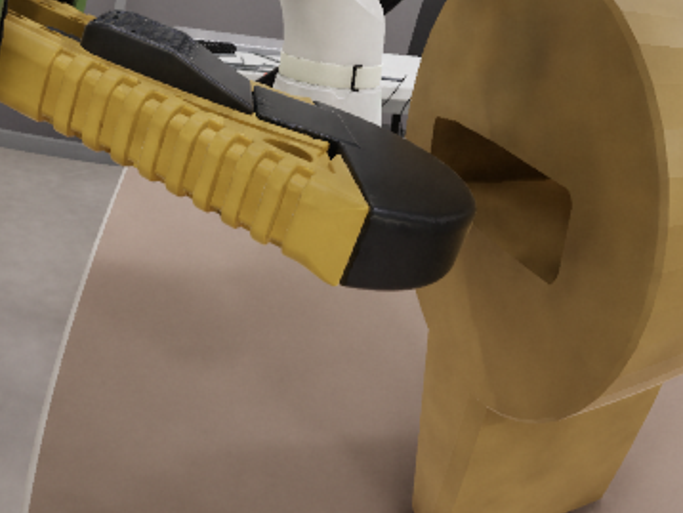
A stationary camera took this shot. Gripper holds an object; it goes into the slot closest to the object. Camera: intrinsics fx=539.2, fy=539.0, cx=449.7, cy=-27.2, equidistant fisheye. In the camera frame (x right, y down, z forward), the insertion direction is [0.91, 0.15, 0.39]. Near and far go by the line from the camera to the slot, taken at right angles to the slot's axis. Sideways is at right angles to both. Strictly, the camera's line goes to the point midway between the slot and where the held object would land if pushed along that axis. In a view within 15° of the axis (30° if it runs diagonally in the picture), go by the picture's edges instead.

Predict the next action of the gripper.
Tilt the object's tail end 13 degrees toward the bottom of the picture and 5 degrees further from the camera, pivoting on its leading end. Roll it 4 degrees anticlockwise, as seen from its tail end. Shift the object 3.0 mm toward the top of the picture and 2.8 mm further from the camera. Then push it straight in.

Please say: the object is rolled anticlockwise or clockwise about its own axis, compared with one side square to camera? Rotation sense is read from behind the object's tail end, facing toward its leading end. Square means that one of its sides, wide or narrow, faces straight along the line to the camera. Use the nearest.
Clockwise
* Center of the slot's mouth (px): (483, 184)
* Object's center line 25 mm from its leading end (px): (276, 158)
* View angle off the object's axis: 61 degrees
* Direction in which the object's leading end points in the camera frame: [0.85, 0.38, 0.36]
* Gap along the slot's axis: 6.6 mm
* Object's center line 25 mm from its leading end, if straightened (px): (267, 202)
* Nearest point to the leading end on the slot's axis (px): (442, 185)
